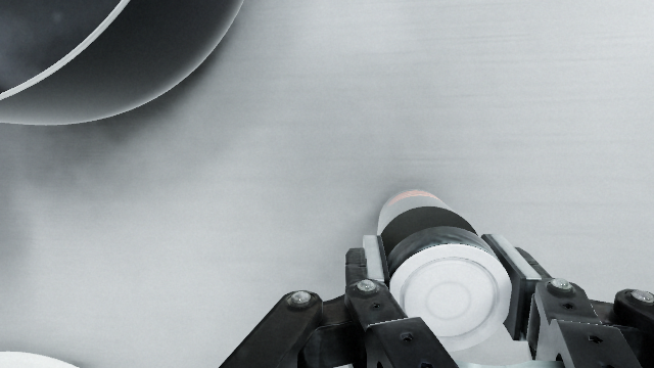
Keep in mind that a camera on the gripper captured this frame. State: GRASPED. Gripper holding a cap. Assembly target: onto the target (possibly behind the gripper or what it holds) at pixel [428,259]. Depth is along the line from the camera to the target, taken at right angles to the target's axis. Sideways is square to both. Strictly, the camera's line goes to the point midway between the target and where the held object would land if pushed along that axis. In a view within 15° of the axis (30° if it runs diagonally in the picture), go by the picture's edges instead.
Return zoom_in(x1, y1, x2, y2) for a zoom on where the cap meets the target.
zoom_in(360, 148, 580, 368)
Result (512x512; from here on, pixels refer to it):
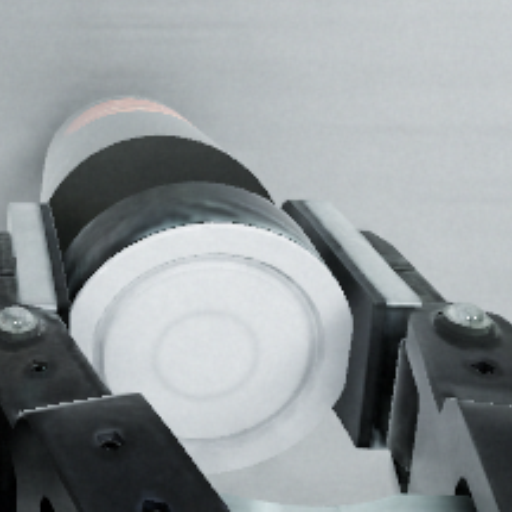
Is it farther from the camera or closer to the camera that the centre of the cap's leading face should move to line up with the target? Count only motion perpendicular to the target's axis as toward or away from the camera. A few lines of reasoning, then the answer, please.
Leading end at (184, 304), target at (160, 259)
Gap along the axis ≈ 12.1 mm
Pushed straight on, it lands at (175, 283)
Its miss has a component of 27.6 px farther from the camera
Scale that way ≈ 6.23 px/mm
Offset = 27.6 / 6.23 = 4.4 mm
=> Closer
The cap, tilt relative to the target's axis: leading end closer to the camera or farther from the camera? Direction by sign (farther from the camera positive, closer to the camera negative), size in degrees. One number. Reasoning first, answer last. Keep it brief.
If it were straight, the cap would be seen about 17° from end-on
It's seen about 35° from end-on
Its tail end leans 35 - 17 = 18° farther from the camera, so its leading end points closer to the camera
=> -18
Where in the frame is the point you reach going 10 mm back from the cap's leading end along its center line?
(200, 344)
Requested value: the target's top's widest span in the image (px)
257 px
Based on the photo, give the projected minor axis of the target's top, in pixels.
245 px
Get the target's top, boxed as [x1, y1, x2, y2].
[34, 134, 289, 381]
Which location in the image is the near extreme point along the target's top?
(110, 143)
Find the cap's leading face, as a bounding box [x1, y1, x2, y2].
[50, 181, 321, 415]
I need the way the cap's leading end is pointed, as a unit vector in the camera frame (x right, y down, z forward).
[0.02, -0.34, 0.94]
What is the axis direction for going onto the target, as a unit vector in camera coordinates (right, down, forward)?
[0.14, -0.06, 0.99]
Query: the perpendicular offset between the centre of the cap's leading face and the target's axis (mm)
4.5 mm
